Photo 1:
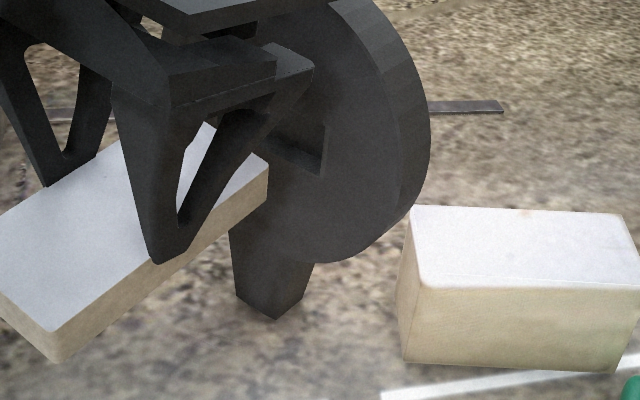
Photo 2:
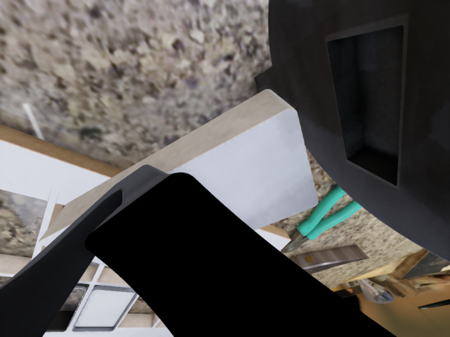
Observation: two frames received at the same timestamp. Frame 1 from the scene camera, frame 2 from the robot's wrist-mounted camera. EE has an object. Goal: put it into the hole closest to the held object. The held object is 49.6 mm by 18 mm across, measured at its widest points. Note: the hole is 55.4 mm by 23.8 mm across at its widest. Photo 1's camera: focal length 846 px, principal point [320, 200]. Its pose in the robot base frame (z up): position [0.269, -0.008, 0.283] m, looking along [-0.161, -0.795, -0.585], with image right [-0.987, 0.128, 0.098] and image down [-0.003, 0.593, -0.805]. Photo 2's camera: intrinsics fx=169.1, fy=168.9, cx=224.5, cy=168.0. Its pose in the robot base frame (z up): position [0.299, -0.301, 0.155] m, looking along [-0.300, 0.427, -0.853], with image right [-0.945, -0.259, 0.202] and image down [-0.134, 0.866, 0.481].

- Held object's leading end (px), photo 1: [222, 149]
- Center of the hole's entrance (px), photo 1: [268, 125]
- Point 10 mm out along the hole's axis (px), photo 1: [252, 134]
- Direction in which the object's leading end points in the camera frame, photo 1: [0.62, -0.53, 0.58]
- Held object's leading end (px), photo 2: [298, 153]
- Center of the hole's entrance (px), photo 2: [364, 118]
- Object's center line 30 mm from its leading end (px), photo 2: [229, 185]
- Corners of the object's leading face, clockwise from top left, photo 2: [271, 86], [295, 105], [319, 204], [300, 176]
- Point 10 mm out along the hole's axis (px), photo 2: [339, 133]
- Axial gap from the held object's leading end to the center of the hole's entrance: 26.1 mm
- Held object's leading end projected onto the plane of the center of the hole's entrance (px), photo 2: [362, 114]
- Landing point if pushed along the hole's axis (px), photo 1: [265, 125]
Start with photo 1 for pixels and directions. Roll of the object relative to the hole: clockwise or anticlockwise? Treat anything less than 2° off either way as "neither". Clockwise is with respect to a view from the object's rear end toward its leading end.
Clockwise
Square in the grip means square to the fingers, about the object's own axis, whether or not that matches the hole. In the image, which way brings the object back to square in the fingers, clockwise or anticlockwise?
anticlockwise
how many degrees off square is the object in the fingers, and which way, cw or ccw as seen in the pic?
5° cw
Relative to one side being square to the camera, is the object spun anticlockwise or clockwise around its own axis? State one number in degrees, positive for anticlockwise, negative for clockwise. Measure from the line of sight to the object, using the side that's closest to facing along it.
35
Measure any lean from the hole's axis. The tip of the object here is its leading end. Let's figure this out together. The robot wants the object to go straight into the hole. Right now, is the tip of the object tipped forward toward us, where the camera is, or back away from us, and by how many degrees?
Forward toward us, 7 degrees.
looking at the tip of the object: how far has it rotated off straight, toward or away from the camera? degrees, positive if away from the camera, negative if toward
-7°
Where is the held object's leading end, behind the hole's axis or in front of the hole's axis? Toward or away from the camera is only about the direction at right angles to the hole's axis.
Behind
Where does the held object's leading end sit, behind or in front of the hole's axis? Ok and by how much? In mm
Behind, 1.6 mm
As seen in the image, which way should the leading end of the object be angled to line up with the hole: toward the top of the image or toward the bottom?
bottom
